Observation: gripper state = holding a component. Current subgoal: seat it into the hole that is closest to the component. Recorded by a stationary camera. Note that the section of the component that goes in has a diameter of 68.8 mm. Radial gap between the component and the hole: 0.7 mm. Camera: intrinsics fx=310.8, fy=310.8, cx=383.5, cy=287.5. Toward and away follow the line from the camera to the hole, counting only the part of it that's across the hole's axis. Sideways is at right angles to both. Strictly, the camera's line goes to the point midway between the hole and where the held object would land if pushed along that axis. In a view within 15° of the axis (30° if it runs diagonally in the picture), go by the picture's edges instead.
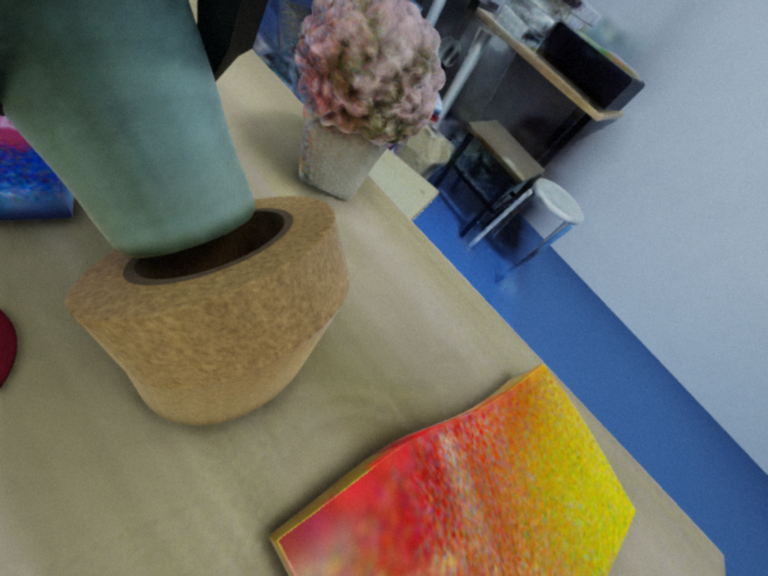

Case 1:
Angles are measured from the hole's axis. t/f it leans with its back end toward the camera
false
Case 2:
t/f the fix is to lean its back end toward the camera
true
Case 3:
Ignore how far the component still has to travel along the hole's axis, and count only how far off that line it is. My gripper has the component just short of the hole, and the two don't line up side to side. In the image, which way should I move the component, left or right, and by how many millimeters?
Right, 6.1 mm
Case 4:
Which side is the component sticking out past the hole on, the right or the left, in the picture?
left
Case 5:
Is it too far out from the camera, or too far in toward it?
Too far out from the camera, 15.7 mm.
